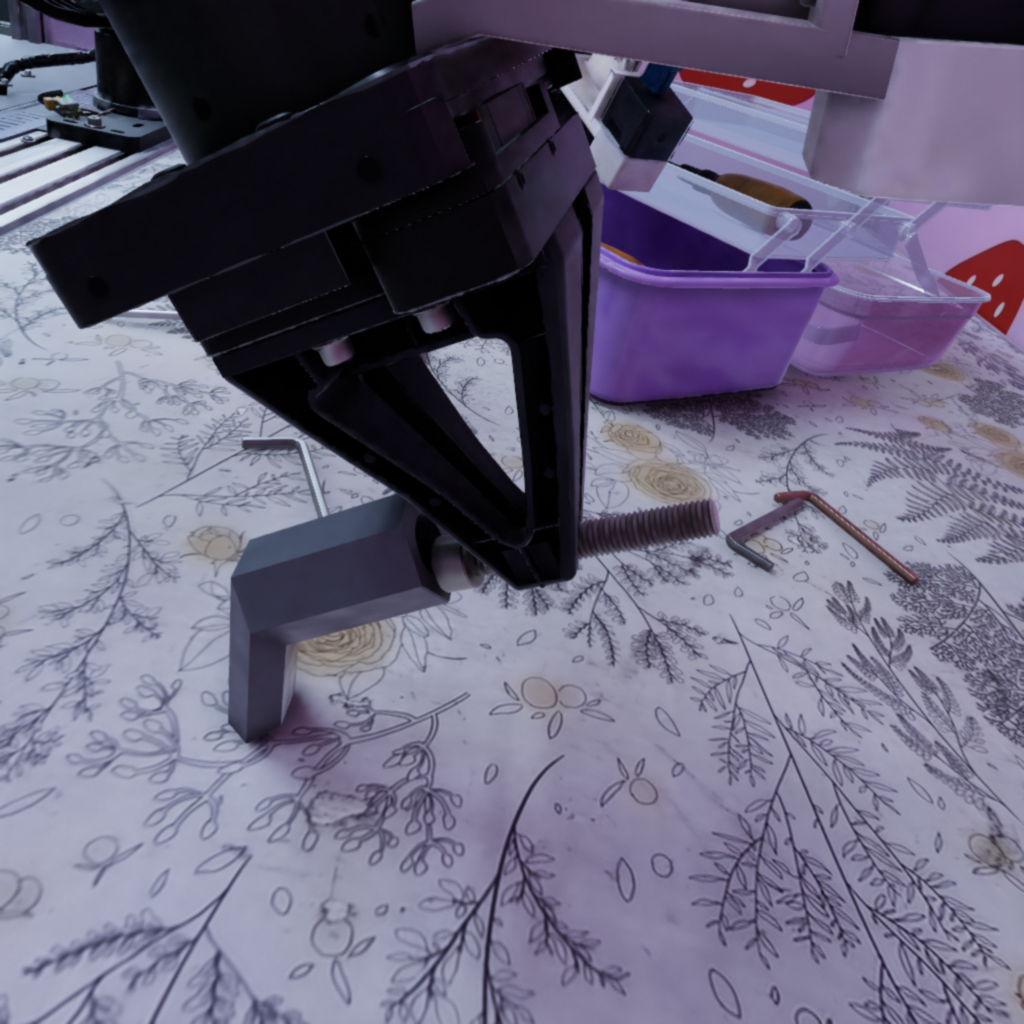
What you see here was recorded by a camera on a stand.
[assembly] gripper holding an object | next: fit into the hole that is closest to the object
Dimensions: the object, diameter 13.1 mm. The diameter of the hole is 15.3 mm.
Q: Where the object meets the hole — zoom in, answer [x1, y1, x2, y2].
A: [380, 440, 700, 760]
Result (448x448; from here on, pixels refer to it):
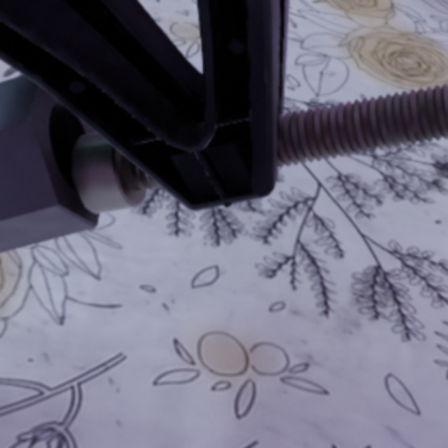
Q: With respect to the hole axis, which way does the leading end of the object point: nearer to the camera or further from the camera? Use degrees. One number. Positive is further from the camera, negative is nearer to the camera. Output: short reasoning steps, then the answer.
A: If it were straight, the object would be seen about 67° from end-on
It's seen about 65° from end-on
Its back end leans 67 - 65 = 2° nearer to the camera, so its leading end points further from the camera
So: 2
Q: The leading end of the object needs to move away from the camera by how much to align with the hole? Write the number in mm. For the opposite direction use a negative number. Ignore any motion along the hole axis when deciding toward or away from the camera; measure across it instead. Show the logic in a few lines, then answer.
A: Leading end at x=87, y=174, hole at x=71, y=147
Gap along the axis ≈ 1.1 mm
Pushed straight in, it lands at x=81, y=176
Its miss has a component of 1.5 px further from the camera
Scale that way ≈ 2.42 px/mm
Offset = 1.5 / 2.42 = 0.6 mm
So: -0.6
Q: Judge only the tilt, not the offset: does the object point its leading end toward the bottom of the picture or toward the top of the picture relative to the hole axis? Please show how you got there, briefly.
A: Leading end at x=87, y=174
50 mm back along its center line: x=386, y=122
If it were straight, that would be at x=381, y=92
The difference has a component of 29.5 px toward the bottom of the picture
At about 6.64 px/mm, that's 29.5 / 6.64 = 4.4 mm
Its back end leans asin(4.4 / 50) = 5° that way, so its leading end points toward the top of the picture
So: up
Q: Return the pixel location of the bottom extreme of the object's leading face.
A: x=95, y=213
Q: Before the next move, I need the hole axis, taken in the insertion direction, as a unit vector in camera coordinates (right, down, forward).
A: [-0.92, 0.27, 0.30]
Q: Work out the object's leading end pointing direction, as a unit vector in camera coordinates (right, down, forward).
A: [-0.92, 0.18, 0.34]
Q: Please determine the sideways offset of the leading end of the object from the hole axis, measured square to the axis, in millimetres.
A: 5.0 mm
